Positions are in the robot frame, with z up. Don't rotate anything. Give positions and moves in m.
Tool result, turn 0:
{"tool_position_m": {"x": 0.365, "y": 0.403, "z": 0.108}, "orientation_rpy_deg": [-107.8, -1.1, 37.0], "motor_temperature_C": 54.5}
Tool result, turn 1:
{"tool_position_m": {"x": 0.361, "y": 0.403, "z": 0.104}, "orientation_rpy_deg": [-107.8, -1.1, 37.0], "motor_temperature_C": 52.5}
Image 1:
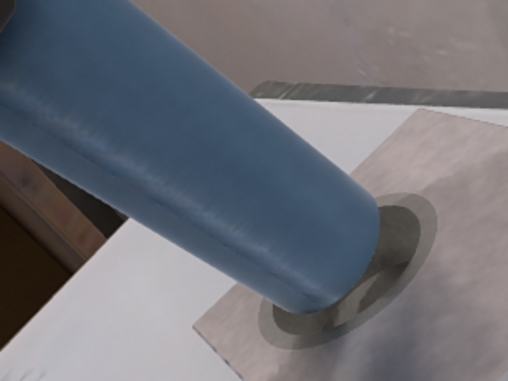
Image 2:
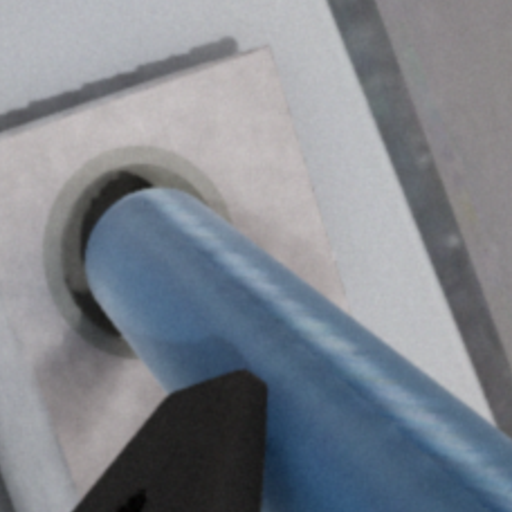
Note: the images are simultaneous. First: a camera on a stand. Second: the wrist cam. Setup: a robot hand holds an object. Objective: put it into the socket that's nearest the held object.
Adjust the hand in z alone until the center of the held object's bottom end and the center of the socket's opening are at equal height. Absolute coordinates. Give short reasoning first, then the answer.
Now at {"x": 0.361, "y": 0.403, "z": 0.104}
Move by {"x": 0.000, "y": 0.000, "z": -0.005}
x: 0.361 + 0.000 = 0.361
y: 0.403 + 0.000 = 0.403
z: 0.104 - 0.005 = 0.099
Answer: {"x": 0.361, "y": 0.403, "z": 0.099}

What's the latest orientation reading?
[-107.8, -1.1, 37.0]

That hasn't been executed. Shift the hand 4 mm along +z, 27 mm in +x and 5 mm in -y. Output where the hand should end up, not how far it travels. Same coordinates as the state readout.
{"x": 0.388, "y": 0.398, "z": 0.108}
